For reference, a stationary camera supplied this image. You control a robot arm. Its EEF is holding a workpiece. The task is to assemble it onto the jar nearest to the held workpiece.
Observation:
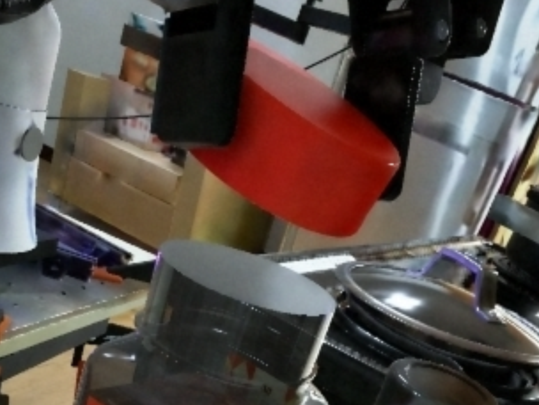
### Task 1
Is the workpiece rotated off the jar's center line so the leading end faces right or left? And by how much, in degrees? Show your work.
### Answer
Leading end at (266, 173)
20 mm back along its center line: (306, 103)
If it were straight, that would be at (290, 93)
The difference has a component of 18.0 px right
At about 4.12 px/mm, that's 18.0 / 4.12 = 4.4 mm
Its top leans asin(4.4 / 20) = 13° that way, so its leading end points left
=> 13° left
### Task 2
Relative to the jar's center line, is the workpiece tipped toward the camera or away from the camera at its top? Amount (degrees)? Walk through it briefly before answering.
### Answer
If it were straight, the workpiece would be seen about 82° from end-on
It's seen about 73° from end-on
Its top leans 82 - 73 = 9° toward the camera, so its leading end points away from the camera
=> 9° toward
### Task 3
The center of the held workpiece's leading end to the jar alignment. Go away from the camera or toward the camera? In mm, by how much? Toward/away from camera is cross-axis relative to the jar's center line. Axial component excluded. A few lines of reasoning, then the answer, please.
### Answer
Leading end at (266, 173), jar at (250, 274)
Gap along the axis ≈ 26.7 mm
Pushed straight on, it lands at (236, 270)
Its miss has a component of 0.3 px toward the camera
Scale that way ≈ 0.97 px/mm
Offset = 0.3 / 0.97 = 0.3 mm
=> 0.3 mm away
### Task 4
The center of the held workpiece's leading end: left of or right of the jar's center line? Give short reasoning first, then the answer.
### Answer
Leading end at (266, 173), jar at (250, 274)
Gap along the axis ≈ 26.7 mm
Pushed straight on, it lands at (236, 270)
Its miss has a component of 14.0 px left
Scale that way ≈ 3.71 px/mm
Offset = 14.0 / 3.71 = 3.8 mm
=> Left
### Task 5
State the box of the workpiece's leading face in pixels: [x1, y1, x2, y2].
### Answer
[166, 108, 355, 241]
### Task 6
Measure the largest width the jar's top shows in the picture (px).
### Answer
188
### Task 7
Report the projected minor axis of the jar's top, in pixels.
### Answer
49
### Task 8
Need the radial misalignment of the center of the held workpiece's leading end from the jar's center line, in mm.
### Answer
3.8
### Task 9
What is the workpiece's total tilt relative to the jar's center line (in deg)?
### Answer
15
